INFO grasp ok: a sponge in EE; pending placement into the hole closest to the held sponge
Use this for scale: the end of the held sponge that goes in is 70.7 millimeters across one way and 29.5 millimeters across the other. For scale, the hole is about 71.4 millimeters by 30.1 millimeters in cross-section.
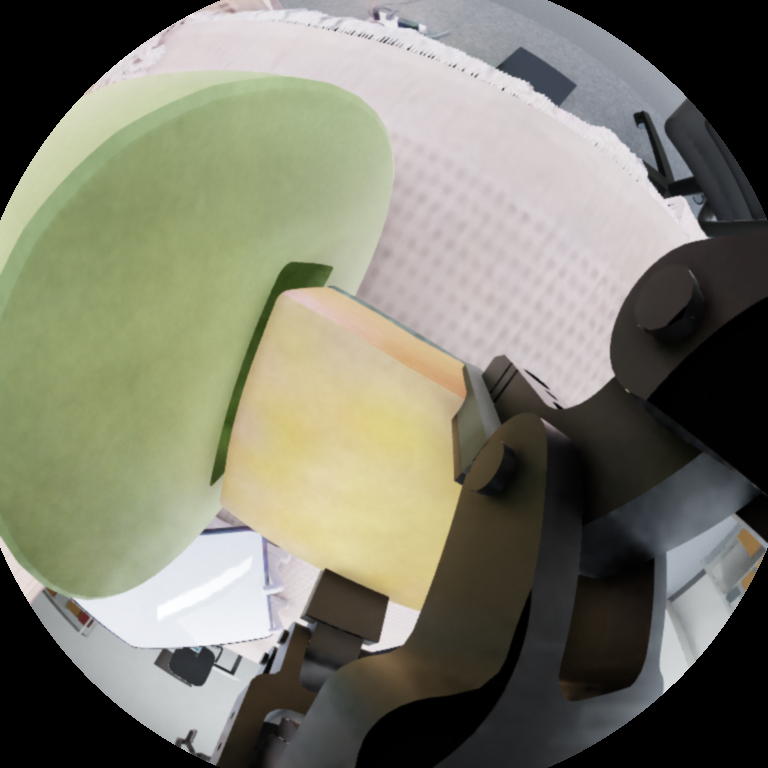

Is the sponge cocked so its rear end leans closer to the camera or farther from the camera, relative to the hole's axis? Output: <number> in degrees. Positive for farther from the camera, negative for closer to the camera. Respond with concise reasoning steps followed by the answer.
If it were straight, the sponge would be seen about 75° from end-on
It's seen about 72° from end-on
Its rear end leans 75 - 72 = 3° closer to the camera, so its leading end points farther from the camera
=> -3
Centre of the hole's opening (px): x=260, y=383
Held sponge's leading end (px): x=261, y=403
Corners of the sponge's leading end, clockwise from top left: x=273, y=286, x=332, y=283, x=260, y=457, x=214, y=504
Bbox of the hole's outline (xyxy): [208, 260, 335, 490]
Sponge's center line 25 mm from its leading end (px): x=338, y=453
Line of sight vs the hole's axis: 73 degrees
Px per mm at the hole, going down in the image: 3.6
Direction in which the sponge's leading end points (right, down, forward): [-0.86, -0.52, 0.00]
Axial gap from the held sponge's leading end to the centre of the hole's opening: 3.2 mm
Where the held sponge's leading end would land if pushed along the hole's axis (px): x=252, y=396
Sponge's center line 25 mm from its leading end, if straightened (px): x=338, y=452
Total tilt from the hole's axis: 4 degrees
